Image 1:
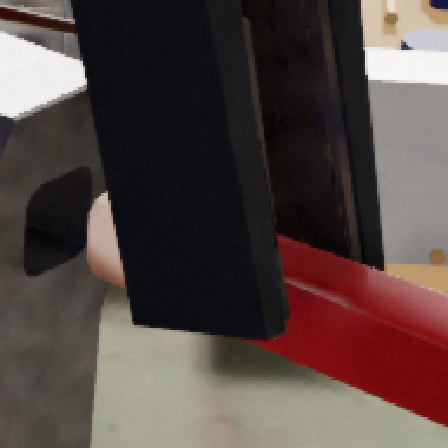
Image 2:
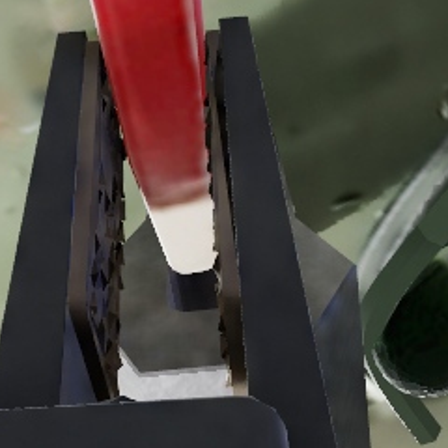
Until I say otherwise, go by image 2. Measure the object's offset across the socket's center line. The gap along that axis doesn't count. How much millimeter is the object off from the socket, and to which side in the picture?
2.3 mm to the left
